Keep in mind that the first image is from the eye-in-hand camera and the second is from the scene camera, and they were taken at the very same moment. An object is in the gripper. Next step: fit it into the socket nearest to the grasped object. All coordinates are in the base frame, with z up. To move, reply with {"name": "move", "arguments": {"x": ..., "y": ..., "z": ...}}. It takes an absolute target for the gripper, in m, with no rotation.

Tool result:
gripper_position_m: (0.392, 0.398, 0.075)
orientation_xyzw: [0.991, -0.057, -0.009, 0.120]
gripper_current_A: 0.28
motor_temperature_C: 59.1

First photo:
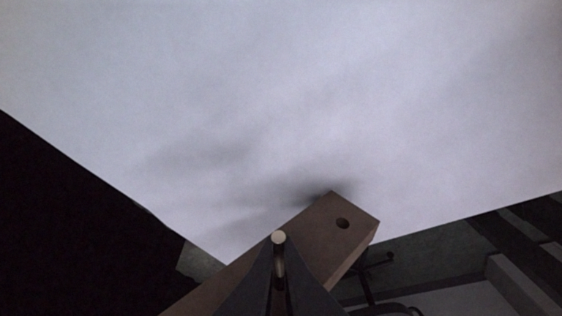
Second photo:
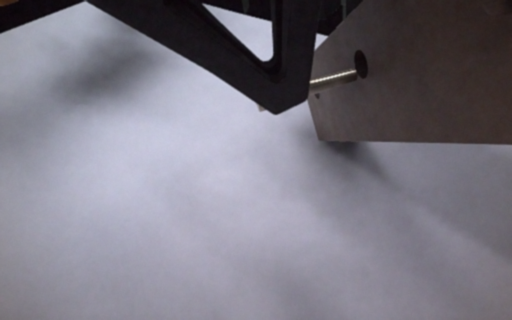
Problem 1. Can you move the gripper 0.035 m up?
{"name": "move", "arguments": {"x": 0.392, "y": 0.398, "z": 0.110}}
